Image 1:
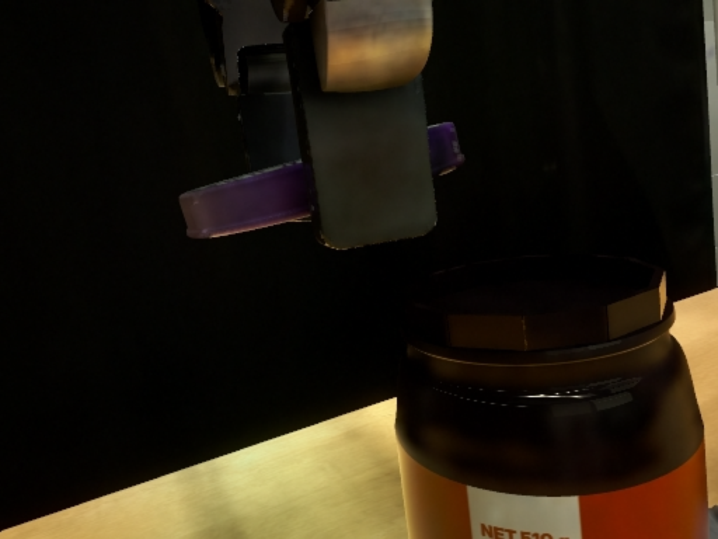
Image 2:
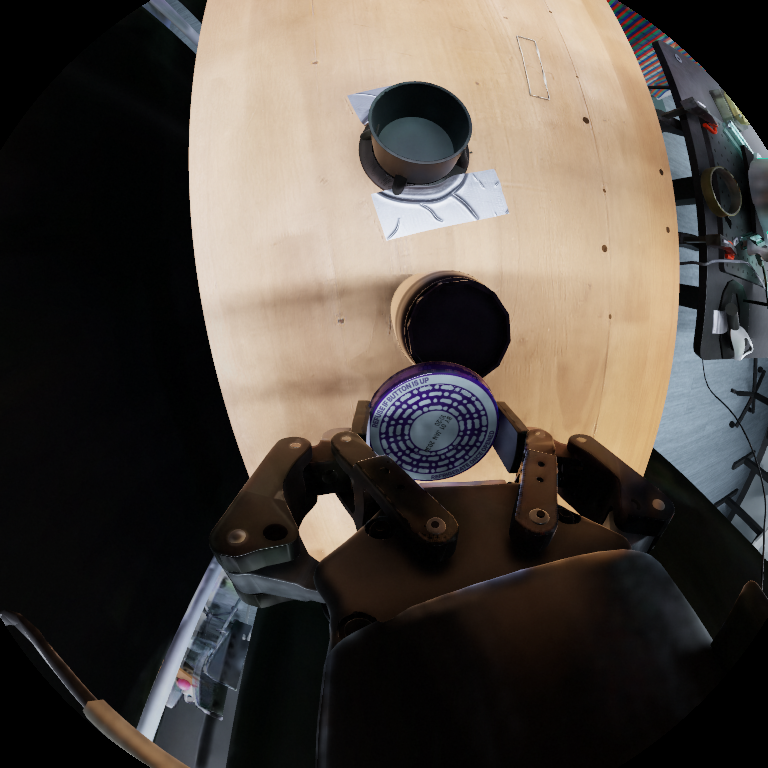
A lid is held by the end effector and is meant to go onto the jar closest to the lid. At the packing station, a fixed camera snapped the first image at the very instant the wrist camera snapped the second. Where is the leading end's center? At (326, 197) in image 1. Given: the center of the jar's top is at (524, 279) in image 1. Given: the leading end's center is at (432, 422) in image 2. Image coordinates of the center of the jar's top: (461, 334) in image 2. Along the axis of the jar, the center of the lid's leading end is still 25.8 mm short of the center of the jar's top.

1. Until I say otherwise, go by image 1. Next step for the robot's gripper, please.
Tilt the lid's back end 6° right and 3° away from the camera, pivoting on its leading end. Move the lid 44.1 mm right. Then guide it straight on.
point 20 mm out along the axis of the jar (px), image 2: (471, 342)
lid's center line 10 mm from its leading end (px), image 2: (435, 433)
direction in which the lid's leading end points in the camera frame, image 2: [0.00, -0.45, 0.89]
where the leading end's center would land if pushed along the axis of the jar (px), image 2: (425, 402)
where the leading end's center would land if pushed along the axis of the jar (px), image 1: (343, 300)
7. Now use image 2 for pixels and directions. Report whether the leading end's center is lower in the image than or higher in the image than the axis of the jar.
lower
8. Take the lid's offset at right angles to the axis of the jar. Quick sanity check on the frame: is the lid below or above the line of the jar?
Below
